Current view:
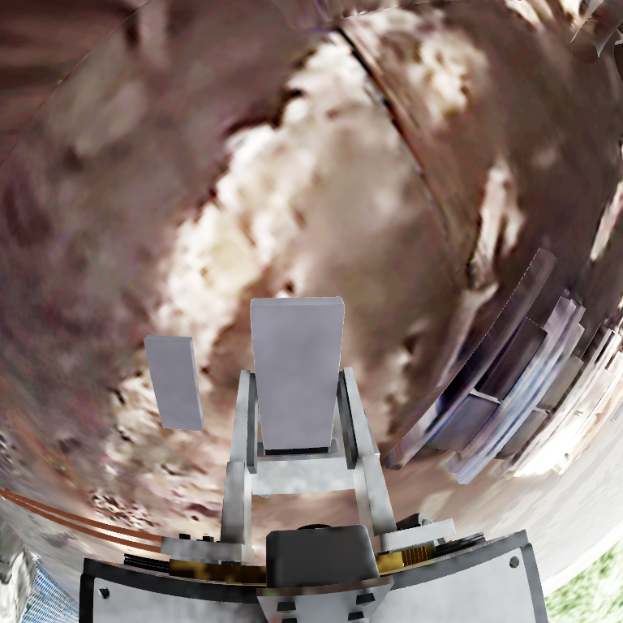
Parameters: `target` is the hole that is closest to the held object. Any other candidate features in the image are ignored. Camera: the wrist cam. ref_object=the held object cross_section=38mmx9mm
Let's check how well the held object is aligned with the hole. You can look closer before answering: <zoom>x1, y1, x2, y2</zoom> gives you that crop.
<zoom>160, 290, 410, 540</zoom>
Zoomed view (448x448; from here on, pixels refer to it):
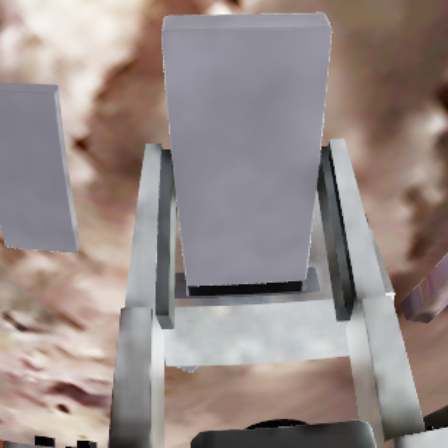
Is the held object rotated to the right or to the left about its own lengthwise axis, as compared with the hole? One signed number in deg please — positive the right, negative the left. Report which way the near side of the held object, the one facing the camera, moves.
1
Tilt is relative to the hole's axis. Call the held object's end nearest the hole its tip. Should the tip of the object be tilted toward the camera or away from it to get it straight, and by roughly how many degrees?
Toward the camera, 6°
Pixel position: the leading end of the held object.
[246, 274]
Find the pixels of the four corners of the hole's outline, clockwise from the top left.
[186, 274], [303, 269], [307, 290], [186, 296]
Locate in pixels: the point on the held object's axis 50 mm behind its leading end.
[245, 157]
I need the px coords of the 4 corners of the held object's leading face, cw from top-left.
[186, 265], [302, 260], [306, 281], [186, 287]
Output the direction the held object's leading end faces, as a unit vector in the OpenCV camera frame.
[-0.03, 0.88, 0.47]
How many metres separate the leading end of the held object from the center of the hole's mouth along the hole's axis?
0.0039 m
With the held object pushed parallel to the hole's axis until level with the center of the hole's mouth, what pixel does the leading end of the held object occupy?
[246, 282]
